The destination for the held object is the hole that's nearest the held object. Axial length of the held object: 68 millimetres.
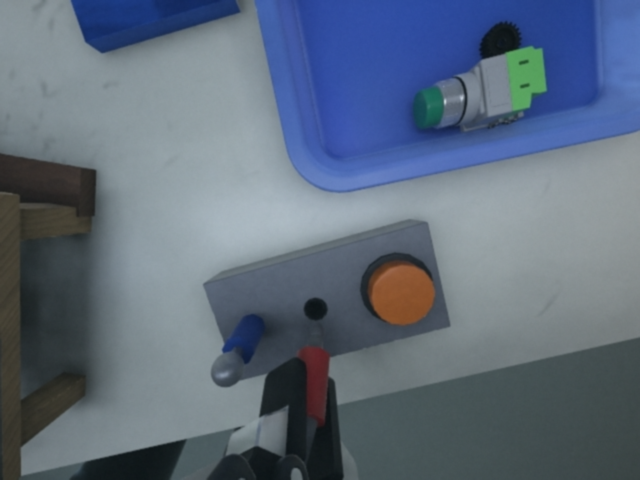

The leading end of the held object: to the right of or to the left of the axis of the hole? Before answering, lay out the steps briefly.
Leading end at (317, 324), hole at (315, 309)
Gap along the axis ≈ 19.3 mm
Pushed straight in, it lands at (318, 310)
Its miss has a component of 2.8 px to the right
Scale that way ≈ 1.58 px/mm
Offset = 2.8 / 1.58 = 1.8 mm
=> Right
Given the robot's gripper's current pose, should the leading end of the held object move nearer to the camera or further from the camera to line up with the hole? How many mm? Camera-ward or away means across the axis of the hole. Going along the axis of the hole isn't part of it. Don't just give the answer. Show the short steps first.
Leading end at (317, 324), hole at (315, 309)
Gap along the axis ≈ 19.3 mm
Pushed straight in, it lands at (318, 310)
Its miss has a component of 0.8 px further from the camera
Scale that way ≈ 1.5 px/mm
Offset = 0.8 / 1.5 = 0.5 mm
=> 0.5 mm nearer
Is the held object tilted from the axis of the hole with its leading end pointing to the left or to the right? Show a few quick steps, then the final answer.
Leading end at (317, 324)
30 mm back along its center line: (310, 380)
If it were straight, that would be at (316, 357)
The difference has a component of 5.6 px to the left
At about 2.24 px/mm, that's 5.6 / 2.24 = 2.5 mm
Its rear end leans asin(2.5 / 30) = 5° that way, so its leading end points to the right
=> Right
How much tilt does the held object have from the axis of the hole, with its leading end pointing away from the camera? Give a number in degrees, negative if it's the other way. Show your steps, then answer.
Leading end at (317, 324)
30 mm back along its center line: (310, 380)
If it were straight, that would be at (316, 357)
The difference has a component of 28.3 px further from the camera
At about 2.05 px/mm, that's 28.3 / 2.05 = 13.8 mm
Its rear end leans asin(13.8 / 30) = 27° that way, so its leading end points nearer to the camera
=> -27
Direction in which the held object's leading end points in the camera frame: [0.11, -0.58, 0.81]
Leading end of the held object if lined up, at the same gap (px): (314, 323)
